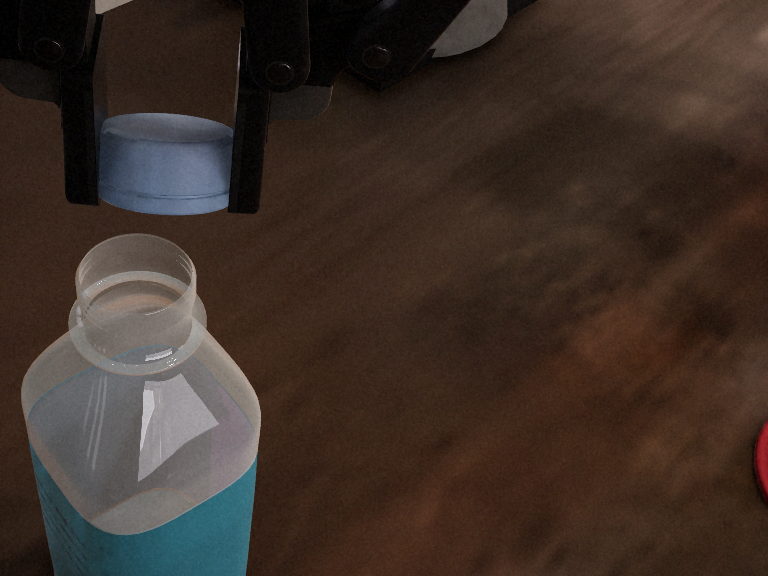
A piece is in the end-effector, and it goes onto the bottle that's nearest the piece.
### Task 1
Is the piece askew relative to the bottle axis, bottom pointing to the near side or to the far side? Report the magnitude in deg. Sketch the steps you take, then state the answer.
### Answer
If it were straight, the piece would be seen about 48° from end-on
It's seen about 73° from end-on
Its tail end leans 73 - 48 = 25° to the far side, so its bottom points to the near side
Final answer: near side, 25°
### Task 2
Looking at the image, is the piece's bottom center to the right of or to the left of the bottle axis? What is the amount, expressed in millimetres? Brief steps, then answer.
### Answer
Bottom at [166, 195], bottle at [136, 273]
Gap along the axis ≈ 13.6 mm
Pushed straight on, it lands at [166, 237]
Its miss has a component of 31.7 px right
Scale that way ≈ 4.41 px/mm
Offset = 31.7 / 4.41 = 7.2 mm
Final answer: right, 7.2 mm
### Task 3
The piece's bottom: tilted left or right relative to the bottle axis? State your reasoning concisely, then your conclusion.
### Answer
Bottom at [166, 195]
10 mm back along its center line: [167, 152]
If it were straight, that would be at [165, 161]
The difference has a component of 2.6 px right
At about 4.6 px/mm, that's 2.6 / 4.6 = 0.6 mm
Its tail end leans asin(0.6 / 10) = 3° that way, so its bottom points left
Final answer: left
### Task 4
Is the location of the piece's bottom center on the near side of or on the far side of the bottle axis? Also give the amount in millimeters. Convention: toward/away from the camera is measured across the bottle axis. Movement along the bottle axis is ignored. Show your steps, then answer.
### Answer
Bottom at [166, 195], bottle at [136, 273]
Gap along the axis ≈ 13.6 mm
Pushed straight on, it lands at [166, 237]
Its miss has a component of 35.3 px to the far side
Scale that way ≈ 3.07 px/mm
Offset = 35.3 / 3.07 = 11.5 mm
Final answer: far side, 11.5 mm
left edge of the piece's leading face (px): [95, 191]
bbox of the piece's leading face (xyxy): [95, 176, 234, 216]
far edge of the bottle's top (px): [135, 232]
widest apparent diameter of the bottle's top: 121 px
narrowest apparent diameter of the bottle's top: 85 px
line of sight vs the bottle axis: 44°
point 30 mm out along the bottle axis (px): [131, 174]
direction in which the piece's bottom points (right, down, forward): [-0.11, 0.93, 0.36]
